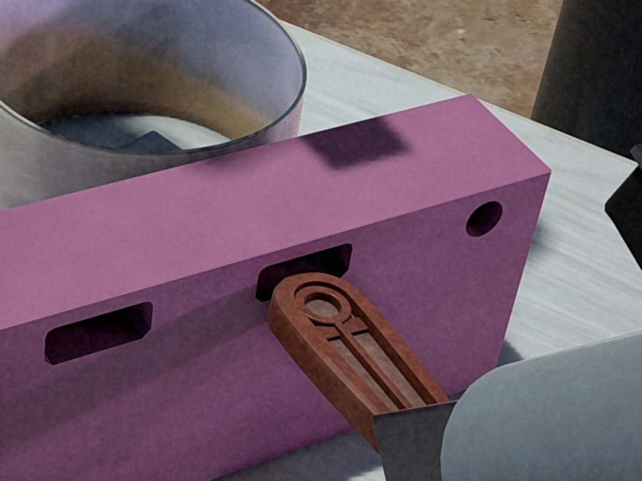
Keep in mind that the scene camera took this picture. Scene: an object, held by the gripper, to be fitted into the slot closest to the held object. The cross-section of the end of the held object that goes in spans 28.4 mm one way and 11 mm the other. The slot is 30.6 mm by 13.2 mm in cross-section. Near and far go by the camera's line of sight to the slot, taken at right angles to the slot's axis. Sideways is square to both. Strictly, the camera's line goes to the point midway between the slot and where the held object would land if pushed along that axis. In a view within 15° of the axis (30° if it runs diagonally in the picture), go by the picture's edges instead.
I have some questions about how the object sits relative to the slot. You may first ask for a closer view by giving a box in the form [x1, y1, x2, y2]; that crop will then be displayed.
[170, 180, 420, 430]
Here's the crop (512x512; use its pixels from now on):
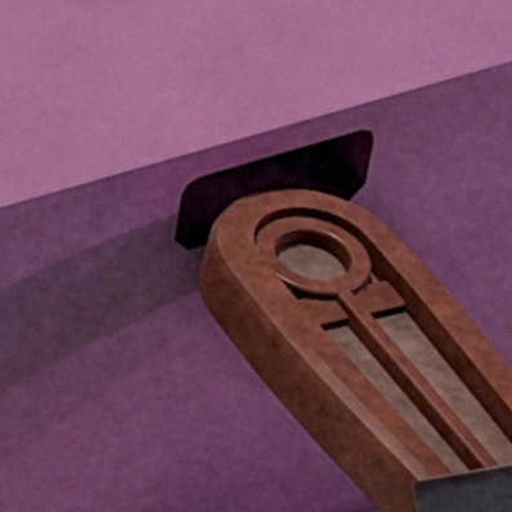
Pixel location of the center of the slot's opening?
[275, 189]
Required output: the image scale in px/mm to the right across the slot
7.4
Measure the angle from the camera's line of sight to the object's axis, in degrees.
53 deg
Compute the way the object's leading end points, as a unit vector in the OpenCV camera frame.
[-0.52, -0.59, 0.61]
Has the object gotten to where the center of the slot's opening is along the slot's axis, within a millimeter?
yes
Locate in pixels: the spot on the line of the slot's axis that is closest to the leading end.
[276, 190]
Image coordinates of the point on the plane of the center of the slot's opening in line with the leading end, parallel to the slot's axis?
[251, 212]
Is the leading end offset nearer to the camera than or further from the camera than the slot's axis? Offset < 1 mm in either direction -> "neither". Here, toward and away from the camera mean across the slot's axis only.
neither
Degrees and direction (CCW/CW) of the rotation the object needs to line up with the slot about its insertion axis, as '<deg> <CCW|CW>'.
7 CCW
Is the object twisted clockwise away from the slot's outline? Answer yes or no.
Yes
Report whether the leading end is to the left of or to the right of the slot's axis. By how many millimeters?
left, 4 mm
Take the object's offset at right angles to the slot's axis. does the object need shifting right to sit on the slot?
yes
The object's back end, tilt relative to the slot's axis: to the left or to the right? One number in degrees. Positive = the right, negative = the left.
0
